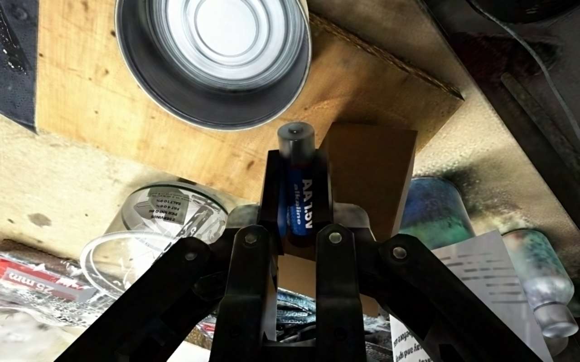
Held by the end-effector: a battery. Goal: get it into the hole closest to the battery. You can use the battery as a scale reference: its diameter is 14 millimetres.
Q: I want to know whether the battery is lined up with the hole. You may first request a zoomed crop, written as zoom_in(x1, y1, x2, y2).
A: zoom_in(240, 150, 390, 300)
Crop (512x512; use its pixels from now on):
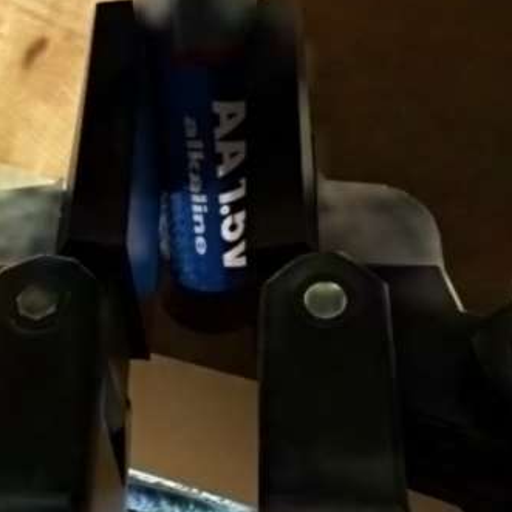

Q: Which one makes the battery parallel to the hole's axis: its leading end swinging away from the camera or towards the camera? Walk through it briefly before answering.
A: Leading end at (214, 256)
30 mm back along its center line: (200, 73)
If it were straight, that would be at (183, 95)
The difference has a component of 19.7 px away from the camera
At about 5.74 px/mm, that's 19.7 / 5.74 = 3.4 mm
Its rear end leans asin(3.4 / 30) = 7° that way, so its leading end points towards the camera
So: away

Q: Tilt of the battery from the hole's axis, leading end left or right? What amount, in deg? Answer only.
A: 5° left

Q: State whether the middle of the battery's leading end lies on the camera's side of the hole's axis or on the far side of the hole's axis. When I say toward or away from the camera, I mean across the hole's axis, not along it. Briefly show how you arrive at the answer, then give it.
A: Leading end at (214, 256), hole at (218, 282)
Gap along the axis ≈ 3.5 mm
Pushed straight in, it lands at (217, 272)
Its miss has a component of 10.5 px away from the camera
Scale that way ≈ 5.87 px/mm
Offset = 10.5 / 5.87 = 1.8 mm
So: far side

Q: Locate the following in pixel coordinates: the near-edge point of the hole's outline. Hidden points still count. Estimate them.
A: (228, 332)

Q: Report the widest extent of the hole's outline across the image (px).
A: 122

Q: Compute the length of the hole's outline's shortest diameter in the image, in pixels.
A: 97

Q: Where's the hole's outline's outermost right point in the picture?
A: (278, 271)

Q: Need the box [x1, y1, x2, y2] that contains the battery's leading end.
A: [162, 220, 266, 294]

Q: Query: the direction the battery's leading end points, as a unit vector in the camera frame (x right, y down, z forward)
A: [0.08, 0.80, 0.60]

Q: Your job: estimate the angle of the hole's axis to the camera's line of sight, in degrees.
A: 38

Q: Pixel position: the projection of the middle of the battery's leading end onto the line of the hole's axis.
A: (215, 266)
